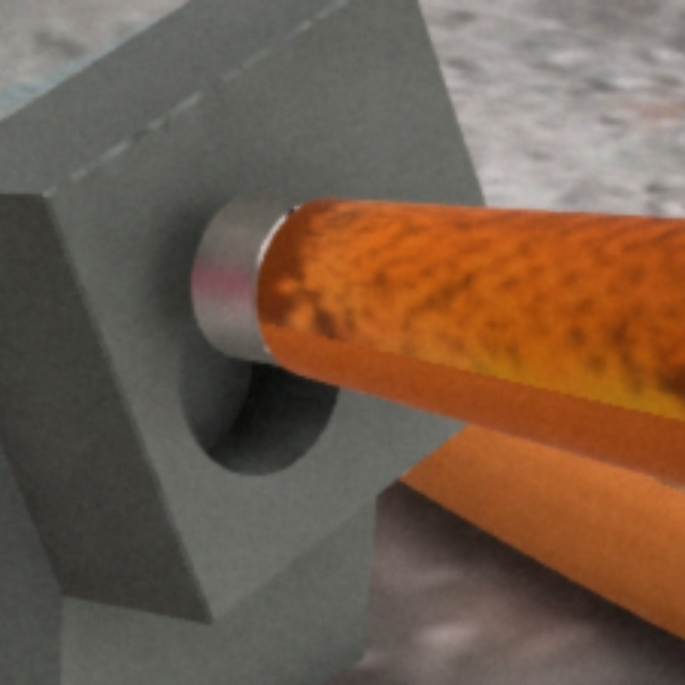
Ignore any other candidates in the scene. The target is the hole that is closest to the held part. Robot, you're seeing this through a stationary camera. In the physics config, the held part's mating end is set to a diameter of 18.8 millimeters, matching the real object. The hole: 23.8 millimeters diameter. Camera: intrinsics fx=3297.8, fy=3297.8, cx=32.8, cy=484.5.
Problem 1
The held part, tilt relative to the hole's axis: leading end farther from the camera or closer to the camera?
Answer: Closer
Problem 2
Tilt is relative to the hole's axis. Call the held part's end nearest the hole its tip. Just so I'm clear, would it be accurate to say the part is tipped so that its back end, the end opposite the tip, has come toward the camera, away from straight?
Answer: No
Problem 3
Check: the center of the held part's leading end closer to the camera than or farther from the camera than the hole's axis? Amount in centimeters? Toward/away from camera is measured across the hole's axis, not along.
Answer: Closer, 0.93 cm
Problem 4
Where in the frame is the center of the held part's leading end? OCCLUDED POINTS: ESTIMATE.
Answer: (239, 273)
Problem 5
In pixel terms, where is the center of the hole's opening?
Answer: (261, 366)
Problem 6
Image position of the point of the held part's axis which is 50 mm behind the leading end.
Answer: (620, 339)
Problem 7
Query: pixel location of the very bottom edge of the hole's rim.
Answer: (251, 476)
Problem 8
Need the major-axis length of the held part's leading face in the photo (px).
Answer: 163 px
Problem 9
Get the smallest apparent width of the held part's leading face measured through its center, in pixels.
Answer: 111 px
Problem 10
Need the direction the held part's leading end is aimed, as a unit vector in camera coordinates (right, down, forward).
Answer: [-0.67, -0.17, 0.72]
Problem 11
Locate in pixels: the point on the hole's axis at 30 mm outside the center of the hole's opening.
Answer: (459, 387)
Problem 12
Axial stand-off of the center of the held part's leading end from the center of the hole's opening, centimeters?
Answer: 0.54 cm
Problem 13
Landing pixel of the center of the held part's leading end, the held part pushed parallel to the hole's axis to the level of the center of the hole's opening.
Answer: (205, 271)
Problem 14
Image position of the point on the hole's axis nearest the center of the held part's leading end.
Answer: (295, 370)
